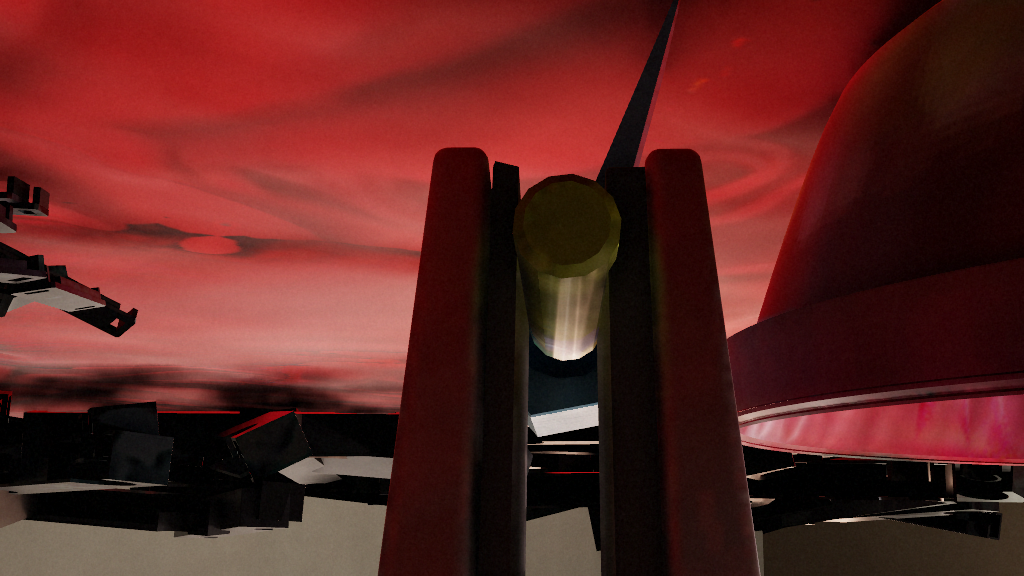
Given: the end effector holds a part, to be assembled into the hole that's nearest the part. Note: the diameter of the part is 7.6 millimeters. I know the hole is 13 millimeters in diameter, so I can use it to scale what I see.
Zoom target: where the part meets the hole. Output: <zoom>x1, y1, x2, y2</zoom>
<zoom>430, 190, 730, 490</zoom>
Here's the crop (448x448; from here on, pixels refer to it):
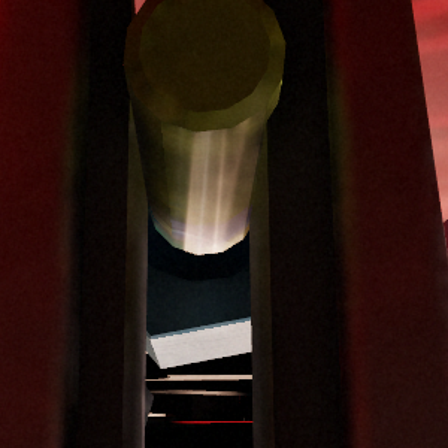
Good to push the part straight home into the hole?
Yes. It's lined up and straight, so guide it straight in.
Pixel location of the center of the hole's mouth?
(201, 191)
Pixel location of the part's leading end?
(203, 201)
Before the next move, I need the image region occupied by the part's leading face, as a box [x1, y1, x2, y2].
[148, 147, 258, 256]
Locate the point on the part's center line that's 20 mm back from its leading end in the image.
(203, 133)
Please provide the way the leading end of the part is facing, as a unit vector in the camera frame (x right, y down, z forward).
[0.05, 0.22, 0.97]
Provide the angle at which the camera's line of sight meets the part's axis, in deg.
10.9°
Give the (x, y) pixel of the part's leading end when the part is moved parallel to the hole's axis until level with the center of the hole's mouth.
(203, 217)
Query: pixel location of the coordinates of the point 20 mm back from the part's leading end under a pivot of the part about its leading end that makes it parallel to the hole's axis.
(203, 142)
